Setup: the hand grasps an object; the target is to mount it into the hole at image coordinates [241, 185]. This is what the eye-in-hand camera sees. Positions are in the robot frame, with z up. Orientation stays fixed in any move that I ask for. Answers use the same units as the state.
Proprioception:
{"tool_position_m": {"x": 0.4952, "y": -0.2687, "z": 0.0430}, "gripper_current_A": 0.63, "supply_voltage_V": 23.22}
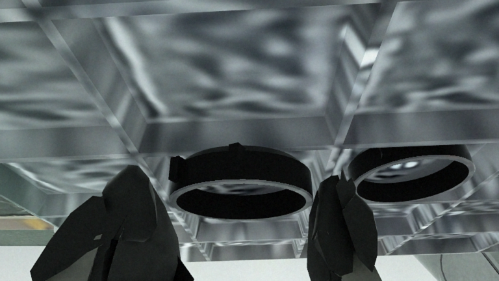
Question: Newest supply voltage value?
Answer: 23.22 V

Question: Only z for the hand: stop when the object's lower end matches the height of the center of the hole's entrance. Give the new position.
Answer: {"x": 0.4952, "y": -0.2687, "z": 0.0379}
